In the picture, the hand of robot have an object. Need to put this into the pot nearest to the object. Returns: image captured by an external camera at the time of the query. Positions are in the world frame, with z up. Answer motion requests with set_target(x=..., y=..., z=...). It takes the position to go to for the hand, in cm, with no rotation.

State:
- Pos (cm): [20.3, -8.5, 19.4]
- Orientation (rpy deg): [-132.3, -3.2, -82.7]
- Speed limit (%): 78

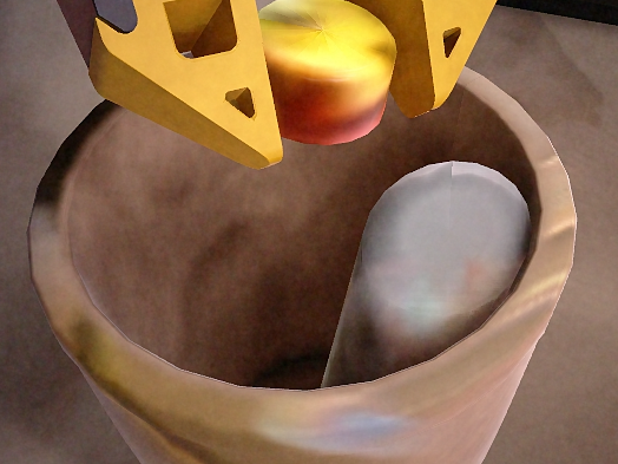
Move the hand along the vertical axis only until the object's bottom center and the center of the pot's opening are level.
set_target(x=20.3, y=-8.5, z=17.1)
